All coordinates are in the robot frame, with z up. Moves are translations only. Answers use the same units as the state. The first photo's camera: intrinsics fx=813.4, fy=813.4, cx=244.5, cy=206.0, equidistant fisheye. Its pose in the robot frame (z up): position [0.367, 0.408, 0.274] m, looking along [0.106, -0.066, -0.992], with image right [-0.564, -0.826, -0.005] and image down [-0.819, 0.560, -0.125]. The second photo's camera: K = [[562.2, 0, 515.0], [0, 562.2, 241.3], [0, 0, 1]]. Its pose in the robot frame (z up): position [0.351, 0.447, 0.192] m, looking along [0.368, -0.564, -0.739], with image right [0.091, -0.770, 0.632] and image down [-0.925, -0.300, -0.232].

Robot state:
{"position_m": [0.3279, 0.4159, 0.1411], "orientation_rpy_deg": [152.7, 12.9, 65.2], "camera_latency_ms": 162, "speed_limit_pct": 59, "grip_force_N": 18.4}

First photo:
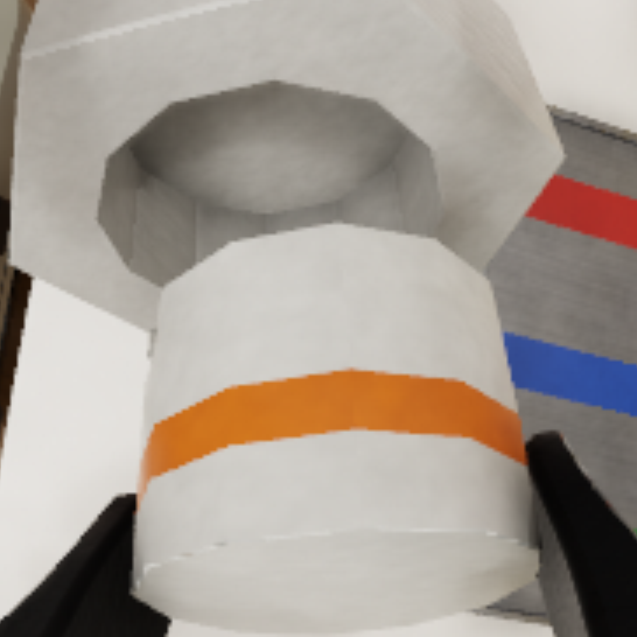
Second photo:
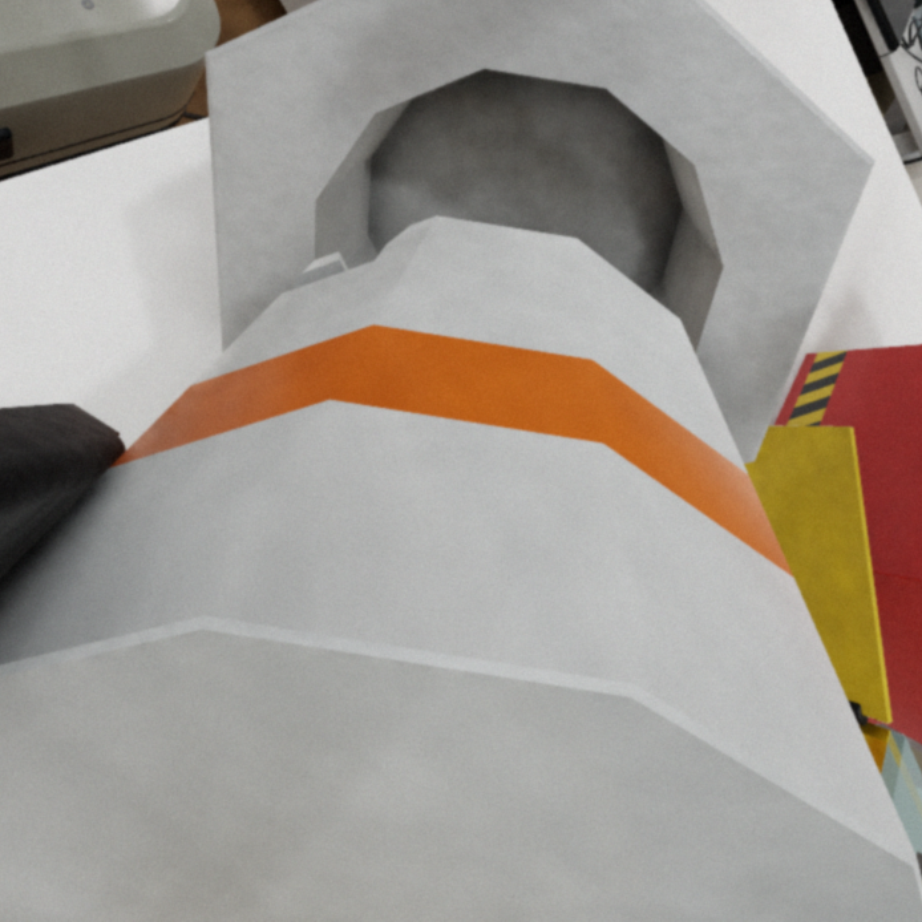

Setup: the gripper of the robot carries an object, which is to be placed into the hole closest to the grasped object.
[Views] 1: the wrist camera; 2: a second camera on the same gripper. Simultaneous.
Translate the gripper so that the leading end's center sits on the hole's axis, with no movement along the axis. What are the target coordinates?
[0.3383, 0.4200, 0.1506]
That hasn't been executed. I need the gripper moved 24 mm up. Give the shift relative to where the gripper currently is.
[0.0000, 0.0000, 0.0240]
